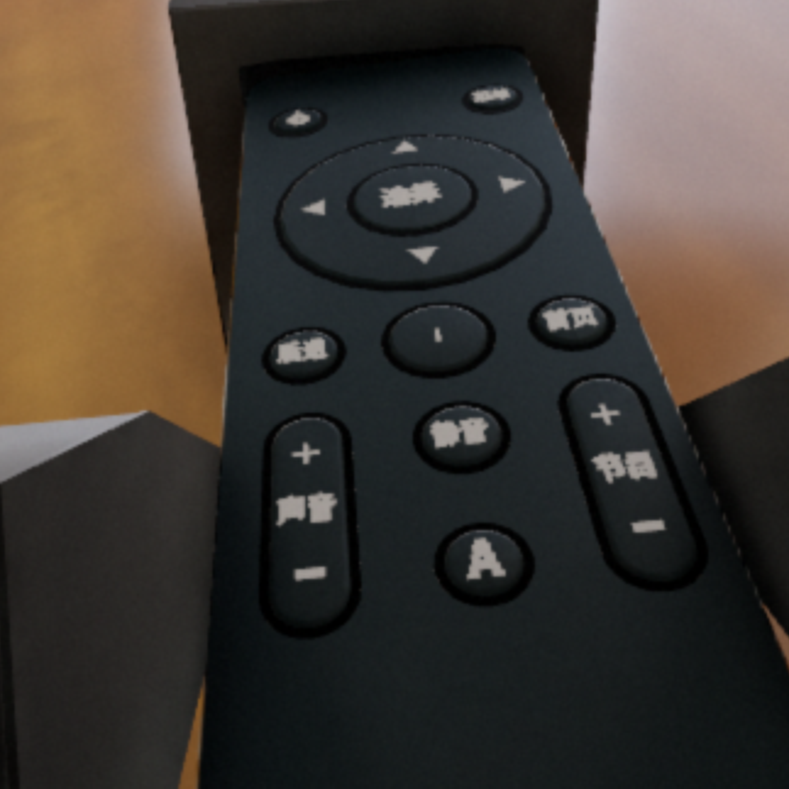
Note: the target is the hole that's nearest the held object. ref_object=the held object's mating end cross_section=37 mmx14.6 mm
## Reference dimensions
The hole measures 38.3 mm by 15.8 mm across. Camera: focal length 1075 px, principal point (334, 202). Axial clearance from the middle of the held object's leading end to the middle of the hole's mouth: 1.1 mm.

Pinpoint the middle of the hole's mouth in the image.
(383, 103)

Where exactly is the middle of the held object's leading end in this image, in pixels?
(389, 108)

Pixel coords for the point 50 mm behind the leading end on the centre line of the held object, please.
(428, 349)

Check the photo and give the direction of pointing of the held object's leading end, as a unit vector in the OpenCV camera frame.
[-0.03, -0.54, 0.84]

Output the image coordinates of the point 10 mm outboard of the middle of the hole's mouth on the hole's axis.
(388, 142)

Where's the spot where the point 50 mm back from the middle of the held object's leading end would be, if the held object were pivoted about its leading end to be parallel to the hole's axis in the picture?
(426, 365)

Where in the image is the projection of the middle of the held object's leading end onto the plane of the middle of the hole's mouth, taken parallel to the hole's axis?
(388, 104)

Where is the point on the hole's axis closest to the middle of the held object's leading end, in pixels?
(383, 108)

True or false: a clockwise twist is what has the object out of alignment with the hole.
False

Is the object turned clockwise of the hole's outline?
No.

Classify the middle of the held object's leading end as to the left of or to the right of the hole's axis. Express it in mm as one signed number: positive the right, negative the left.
0.7

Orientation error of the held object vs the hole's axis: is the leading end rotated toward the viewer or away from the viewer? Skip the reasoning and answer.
away

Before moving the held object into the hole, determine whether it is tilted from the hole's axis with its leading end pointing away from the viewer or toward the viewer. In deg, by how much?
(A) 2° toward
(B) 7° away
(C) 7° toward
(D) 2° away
D

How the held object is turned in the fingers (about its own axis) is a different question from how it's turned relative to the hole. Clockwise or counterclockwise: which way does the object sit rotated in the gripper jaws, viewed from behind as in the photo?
Counterclockwise

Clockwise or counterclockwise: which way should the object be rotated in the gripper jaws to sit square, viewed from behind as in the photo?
Clockwise

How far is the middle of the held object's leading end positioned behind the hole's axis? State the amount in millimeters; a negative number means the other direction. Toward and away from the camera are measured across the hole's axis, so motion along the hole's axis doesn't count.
0.2
